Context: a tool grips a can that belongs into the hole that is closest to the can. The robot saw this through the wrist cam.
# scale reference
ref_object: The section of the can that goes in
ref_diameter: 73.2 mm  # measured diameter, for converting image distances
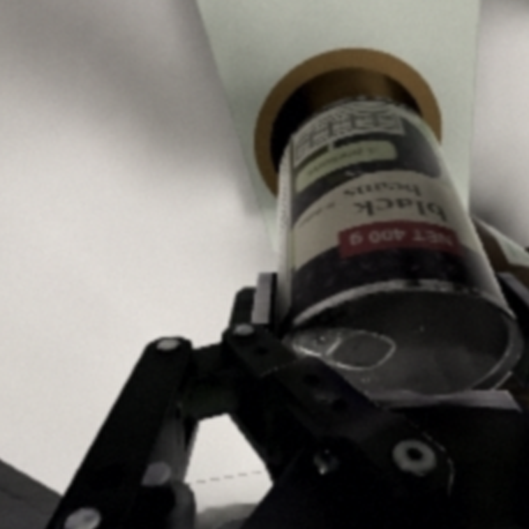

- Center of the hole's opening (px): (346, 148)
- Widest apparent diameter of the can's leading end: 158 px
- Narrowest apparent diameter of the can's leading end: 130 px
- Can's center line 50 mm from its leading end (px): (370, 243)
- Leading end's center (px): (357, 170)
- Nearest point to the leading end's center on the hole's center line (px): (349, 164)
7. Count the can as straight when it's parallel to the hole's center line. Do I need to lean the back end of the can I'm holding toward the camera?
Yes.
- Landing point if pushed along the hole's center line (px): (354, 153)
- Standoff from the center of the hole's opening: 16.4 mm
